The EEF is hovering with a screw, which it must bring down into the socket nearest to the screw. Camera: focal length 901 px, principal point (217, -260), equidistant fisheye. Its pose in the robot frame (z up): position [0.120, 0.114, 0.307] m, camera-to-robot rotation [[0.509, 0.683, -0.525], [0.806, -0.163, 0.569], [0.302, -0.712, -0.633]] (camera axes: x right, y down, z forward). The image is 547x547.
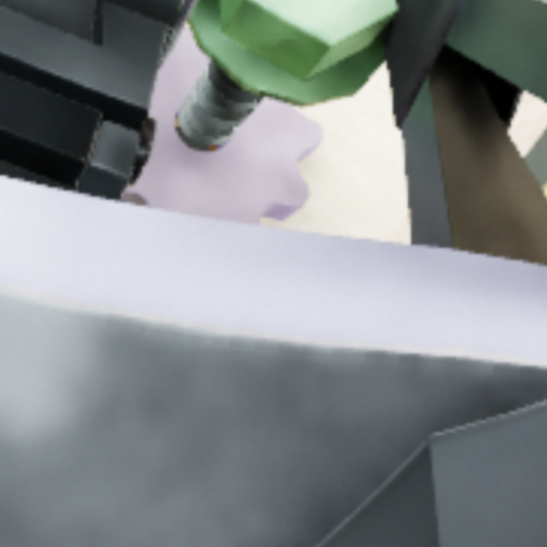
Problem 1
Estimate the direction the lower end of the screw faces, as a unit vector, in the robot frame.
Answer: [0.01, -0.01, -1.00]
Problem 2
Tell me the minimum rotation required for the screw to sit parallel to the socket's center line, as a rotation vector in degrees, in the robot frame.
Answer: [0, 1, 0]
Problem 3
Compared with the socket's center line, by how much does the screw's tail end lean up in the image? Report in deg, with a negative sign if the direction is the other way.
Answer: 0.8
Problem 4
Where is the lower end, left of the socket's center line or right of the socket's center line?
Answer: left
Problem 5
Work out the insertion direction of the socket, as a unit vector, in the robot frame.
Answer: [0.00, 0.00, -1.00]
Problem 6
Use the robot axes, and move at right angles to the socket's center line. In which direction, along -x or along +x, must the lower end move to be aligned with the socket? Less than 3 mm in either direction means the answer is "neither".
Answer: neither
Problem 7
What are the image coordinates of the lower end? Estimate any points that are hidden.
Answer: (202, 121)
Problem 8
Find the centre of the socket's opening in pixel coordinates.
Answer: (203, 124)
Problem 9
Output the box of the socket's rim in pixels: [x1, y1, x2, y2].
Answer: [175, 98, 231, 151]
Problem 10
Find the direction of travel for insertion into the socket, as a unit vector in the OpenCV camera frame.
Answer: [-0.30, 0.71, 0.63]
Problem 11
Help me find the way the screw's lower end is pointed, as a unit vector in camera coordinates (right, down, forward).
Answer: [-0.30, 0.72, 0.62]
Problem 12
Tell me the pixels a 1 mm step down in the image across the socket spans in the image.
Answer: 4.4
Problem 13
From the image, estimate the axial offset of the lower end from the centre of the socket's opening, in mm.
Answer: 5.8 mm
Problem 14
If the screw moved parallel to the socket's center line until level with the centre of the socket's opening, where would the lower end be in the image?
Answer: (194, 132)
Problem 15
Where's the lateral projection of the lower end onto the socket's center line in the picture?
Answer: (211, 113)
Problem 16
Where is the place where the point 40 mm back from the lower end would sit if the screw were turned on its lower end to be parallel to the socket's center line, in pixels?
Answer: (273, 26)
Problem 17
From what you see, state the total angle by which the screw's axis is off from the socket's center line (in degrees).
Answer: 0.9 degrees
